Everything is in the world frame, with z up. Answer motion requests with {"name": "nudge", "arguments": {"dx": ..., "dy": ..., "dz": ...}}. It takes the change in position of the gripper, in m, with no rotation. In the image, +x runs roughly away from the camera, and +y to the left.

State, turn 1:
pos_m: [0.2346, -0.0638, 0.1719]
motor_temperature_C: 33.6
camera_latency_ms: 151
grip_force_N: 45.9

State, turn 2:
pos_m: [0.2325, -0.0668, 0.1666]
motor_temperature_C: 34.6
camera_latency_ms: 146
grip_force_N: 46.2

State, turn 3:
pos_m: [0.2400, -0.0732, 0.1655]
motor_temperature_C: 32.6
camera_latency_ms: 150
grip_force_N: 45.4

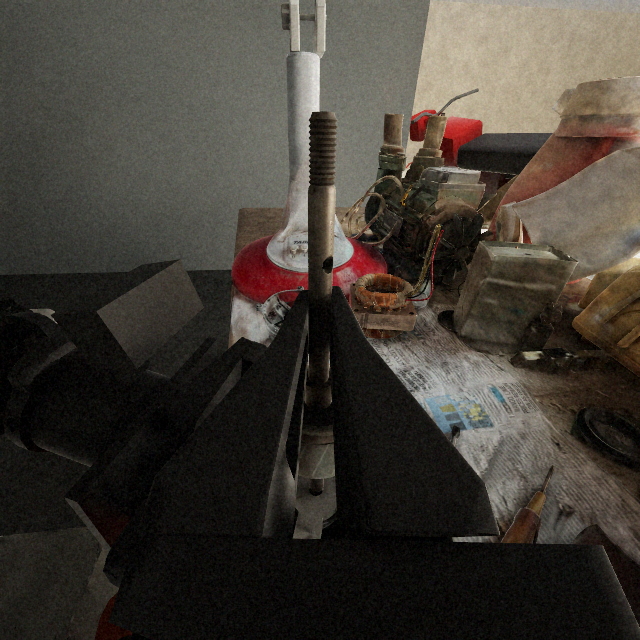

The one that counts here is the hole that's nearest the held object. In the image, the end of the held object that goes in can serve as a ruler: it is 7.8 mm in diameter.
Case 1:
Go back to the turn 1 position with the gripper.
{"name": "nudge", "arguments": {"dx": -0.0054, "dy": 0.0094, "dz": 0.0064}}
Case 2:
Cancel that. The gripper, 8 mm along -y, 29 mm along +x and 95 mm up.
{"name": "nudge", "arguments": {"dx": 0.0290, "dy": -0.0080, "dz": 0.0950}}
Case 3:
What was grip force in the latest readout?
45.4 N
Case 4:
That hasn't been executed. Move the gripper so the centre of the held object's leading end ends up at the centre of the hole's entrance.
{"name": "nudge", "arguments": {"dx": 0.0006, "dy": 0.0004, "dz": -0.0045}}
